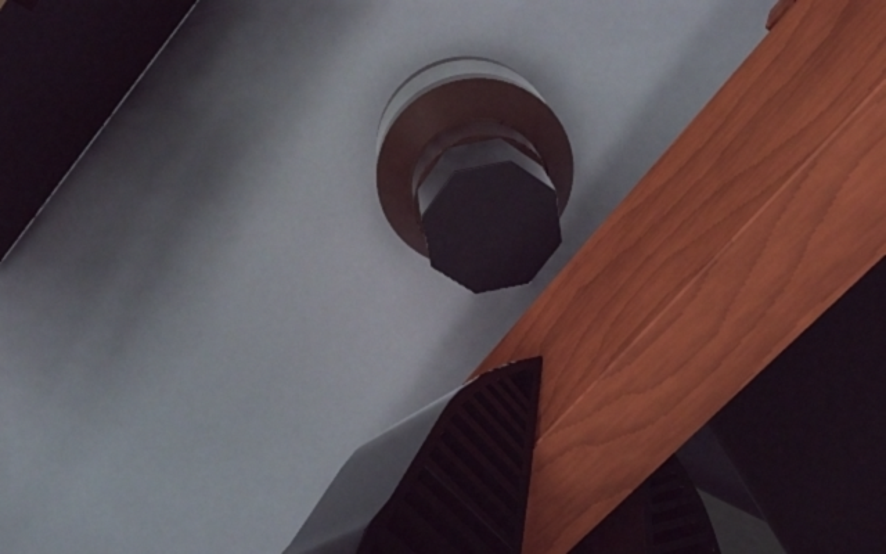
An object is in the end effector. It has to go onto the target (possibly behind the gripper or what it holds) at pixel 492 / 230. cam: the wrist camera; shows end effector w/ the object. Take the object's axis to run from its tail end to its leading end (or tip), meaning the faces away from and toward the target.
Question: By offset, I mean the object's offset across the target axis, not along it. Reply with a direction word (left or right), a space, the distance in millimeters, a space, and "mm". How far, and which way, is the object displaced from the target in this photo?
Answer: left 3.7 mm

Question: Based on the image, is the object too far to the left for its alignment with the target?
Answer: Yes

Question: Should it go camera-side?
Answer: Yes.

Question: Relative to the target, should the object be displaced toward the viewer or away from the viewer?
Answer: Toward the viewer

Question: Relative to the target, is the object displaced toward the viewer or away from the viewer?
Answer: Away from the viewer

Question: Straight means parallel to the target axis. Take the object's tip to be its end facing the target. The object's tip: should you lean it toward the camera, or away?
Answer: away

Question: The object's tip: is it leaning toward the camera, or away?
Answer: toward

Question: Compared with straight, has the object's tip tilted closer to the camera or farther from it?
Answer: Closer to the camera.
